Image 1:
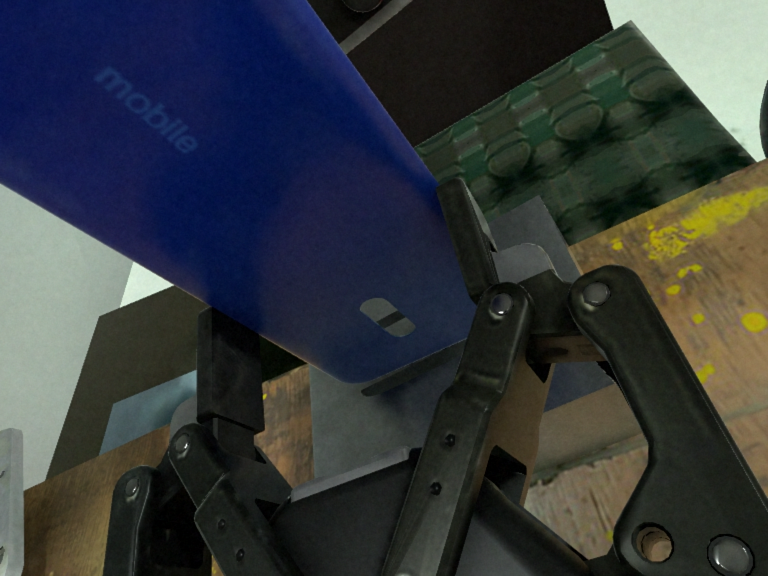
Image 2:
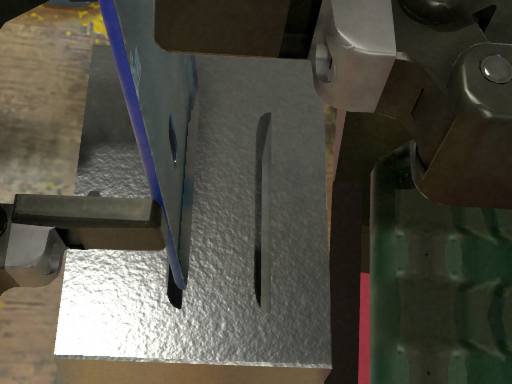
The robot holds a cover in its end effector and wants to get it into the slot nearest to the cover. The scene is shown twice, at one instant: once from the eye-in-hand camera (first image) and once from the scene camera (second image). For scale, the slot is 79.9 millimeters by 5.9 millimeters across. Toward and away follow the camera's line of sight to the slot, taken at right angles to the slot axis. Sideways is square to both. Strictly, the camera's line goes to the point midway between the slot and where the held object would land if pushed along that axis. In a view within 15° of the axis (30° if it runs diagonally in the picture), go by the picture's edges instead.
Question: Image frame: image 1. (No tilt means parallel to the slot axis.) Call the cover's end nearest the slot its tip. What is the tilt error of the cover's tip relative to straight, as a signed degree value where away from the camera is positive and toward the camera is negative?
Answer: +6°
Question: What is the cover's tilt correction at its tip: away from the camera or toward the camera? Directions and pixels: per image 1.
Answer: The tip needs 6° toward the camera.
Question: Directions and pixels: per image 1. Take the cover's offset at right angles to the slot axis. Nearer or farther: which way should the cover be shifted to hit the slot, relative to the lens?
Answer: Nearer
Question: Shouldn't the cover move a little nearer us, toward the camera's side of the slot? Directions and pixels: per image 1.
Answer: Yes
